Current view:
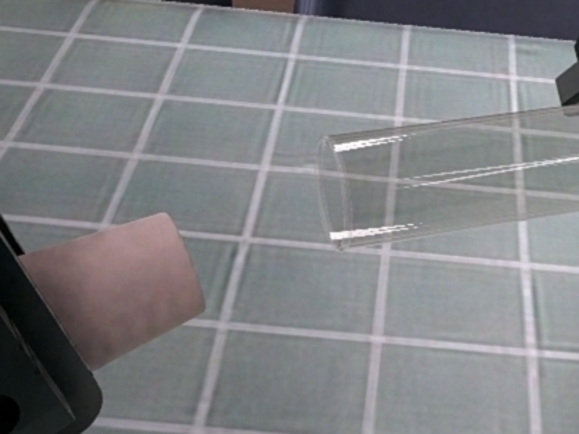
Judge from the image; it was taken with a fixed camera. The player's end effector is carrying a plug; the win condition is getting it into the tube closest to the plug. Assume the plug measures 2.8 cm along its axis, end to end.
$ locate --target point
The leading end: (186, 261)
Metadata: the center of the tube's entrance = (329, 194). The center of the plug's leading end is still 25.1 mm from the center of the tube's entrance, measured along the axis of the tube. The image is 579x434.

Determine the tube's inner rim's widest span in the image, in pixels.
102
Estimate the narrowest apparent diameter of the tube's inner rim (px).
23
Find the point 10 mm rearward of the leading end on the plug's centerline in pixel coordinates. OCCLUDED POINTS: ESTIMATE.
(117, 289)
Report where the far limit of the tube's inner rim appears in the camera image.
(318, 196)
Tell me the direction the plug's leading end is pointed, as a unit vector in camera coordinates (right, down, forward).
[0.87, -0.35, 0.35]
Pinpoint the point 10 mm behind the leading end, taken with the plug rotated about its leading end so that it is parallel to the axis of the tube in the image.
(113, 272)
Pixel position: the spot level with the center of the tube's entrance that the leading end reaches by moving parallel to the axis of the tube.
(355, 234)
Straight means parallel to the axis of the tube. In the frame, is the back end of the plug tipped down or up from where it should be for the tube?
down
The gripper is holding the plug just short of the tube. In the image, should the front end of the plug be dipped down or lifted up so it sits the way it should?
down
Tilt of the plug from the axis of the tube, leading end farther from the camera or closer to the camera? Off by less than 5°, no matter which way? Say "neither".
neither
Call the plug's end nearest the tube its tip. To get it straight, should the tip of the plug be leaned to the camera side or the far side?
Lean it 2° to the camera side.
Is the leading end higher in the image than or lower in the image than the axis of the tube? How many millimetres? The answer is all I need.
6.8 mm lower
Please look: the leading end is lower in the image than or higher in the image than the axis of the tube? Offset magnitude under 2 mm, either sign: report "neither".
Lower
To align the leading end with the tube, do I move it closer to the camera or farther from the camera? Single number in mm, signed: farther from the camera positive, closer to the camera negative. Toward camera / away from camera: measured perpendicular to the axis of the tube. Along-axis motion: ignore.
+13.8
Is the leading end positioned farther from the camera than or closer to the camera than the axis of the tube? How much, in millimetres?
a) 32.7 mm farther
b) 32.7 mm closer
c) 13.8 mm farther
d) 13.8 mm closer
d
